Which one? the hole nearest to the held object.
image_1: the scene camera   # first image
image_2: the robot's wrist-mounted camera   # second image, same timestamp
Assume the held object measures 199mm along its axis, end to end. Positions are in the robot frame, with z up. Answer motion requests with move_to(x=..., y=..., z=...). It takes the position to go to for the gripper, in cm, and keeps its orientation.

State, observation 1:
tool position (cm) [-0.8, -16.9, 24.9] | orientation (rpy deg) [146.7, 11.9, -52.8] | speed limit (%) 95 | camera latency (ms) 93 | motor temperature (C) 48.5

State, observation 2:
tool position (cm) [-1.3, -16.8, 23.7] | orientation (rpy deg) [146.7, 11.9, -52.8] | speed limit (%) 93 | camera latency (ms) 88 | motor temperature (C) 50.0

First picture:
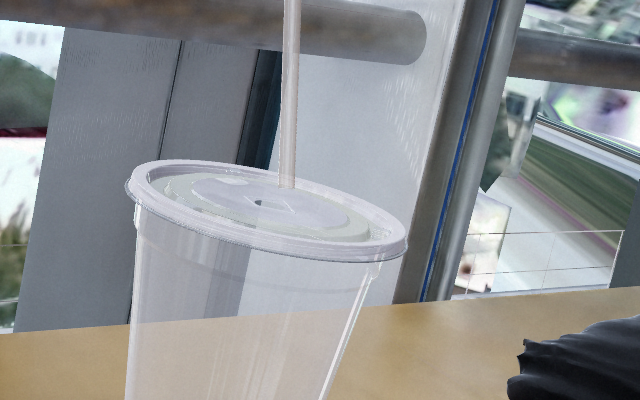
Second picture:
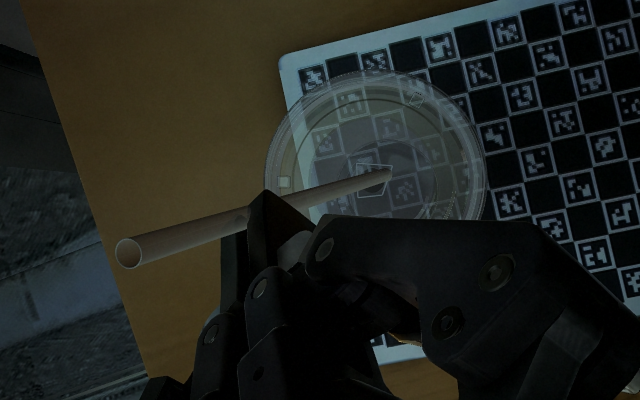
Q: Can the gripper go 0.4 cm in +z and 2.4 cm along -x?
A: move_to(x=-3.7, y=-16.8, z=24.1)
